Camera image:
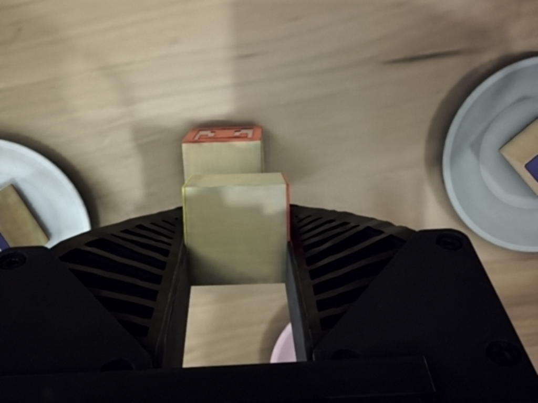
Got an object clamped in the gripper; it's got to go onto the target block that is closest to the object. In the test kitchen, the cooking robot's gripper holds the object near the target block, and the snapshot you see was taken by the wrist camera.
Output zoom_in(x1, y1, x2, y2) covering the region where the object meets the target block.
zoom_in(130, 120, 310, 300)
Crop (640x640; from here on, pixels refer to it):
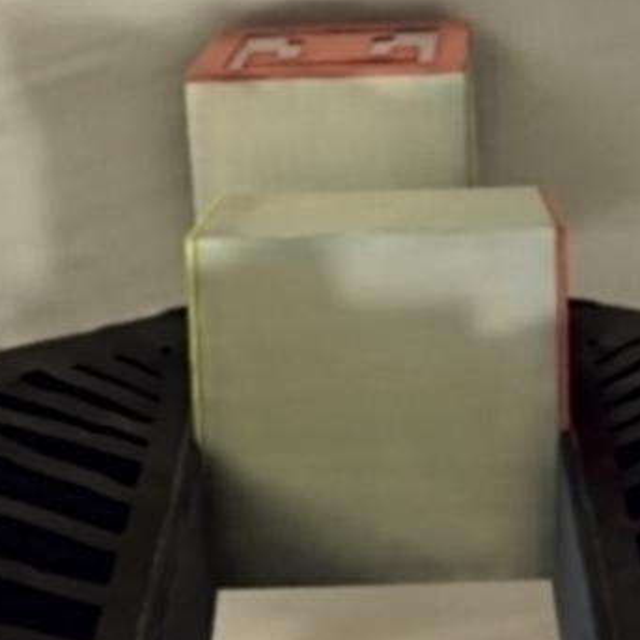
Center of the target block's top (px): (332, 212)
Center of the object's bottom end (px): (387, 345)
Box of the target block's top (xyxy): [182, 64, 478, 355]
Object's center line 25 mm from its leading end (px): (382, 401)
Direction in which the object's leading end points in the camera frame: [-0.03, -0.16, 0.99]
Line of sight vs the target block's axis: 15 deg
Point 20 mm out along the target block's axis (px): (315, 263)
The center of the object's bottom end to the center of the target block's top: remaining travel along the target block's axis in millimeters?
Unclear from nearly end-on: about 26 to 50 mm. A look from the side would settle it.
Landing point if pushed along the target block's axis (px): (403, 262)
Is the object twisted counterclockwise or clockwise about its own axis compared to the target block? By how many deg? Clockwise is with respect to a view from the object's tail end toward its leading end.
Clockwise, 1 deg
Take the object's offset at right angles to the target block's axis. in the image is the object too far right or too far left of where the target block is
too far right
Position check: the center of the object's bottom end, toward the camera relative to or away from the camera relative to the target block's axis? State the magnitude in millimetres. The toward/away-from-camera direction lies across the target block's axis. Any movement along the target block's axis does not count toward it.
Away, 3.2 mm
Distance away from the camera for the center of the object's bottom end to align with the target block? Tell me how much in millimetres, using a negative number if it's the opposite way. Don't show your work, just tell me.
-3.2
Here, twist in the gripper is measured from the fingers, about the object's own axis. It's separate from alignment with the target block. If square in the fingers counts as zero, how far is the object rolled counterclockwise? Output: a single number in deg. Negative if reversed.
-1
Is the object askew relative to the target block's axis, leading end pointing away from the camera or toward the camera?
Away
